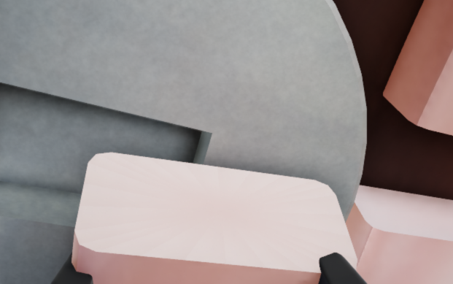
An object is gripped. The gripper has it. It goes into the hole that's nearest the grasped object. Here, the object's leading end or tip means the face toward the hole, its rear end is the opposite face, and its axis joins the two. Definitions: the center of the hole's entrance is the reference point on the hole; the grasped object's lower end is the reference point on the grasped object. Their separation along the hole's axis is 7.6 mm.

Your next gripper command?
Tilt the object's rear end 13° towards the camera, pivoting on its leading end. Turn it 4° clockwise, as seen from its rear end. Move the object 20.8 mm left and 3.4 mm towards the camera. Then push it straight in.

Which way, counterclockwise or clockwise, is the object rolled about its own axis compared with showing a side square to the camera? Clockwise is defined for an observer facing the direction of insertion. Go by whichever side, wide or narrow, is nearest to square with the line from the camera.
clockwise

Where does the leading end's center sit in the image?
(202, 218)

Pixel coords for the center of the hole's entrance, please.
(84, 169)

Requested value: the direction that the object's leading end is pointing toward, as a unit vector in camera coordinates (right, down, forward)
[-0.08, -0.62, 0.78]

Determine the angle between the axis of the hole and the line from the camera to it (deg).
30°

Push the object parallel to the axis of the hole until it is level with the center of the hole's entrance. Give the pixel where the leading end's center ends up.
(200, 195)

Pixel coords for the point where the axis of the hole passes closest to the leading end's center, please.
(77, 192)

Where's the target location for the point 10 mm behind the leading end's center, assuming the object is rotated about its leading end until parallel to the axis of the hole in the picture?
(205, 255)
